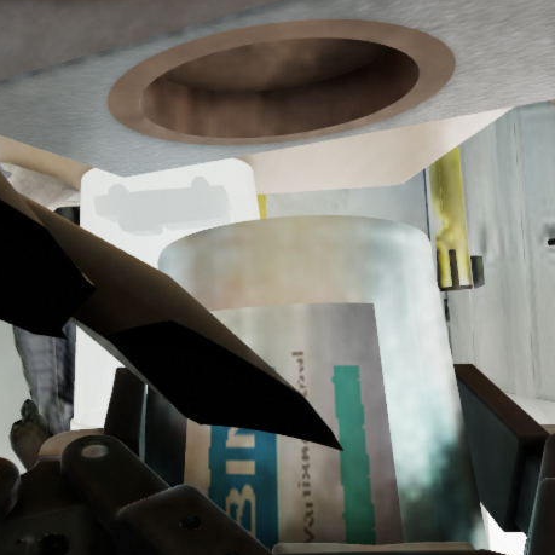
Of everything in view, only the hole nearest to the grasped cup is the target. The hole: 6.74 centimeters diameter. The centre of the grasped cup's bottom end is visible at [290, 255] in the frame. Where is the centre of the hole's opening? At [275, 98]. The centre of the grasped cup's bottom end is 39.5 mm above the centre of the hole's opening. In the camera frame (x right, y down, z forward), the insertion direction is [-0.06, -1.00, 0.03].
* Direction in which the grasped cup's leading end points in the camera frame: [-0.02, -0.98, 0.18]
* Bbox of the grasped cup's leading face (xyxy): [157, 213, 429, 283]
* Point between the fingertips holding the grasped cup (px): [285, 386]
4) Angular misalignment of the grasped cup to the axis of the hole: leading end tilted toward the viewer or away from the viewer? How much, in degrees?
Away, 9°
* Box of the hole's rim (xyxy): [139, 37, 418, 137]
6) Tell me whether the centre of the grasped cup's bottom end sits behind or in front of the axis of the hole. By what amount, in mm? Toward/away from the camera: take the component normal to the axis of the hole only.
In front, 1 mm
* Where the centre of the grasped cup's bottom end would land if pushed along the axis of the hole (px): [279, 96]
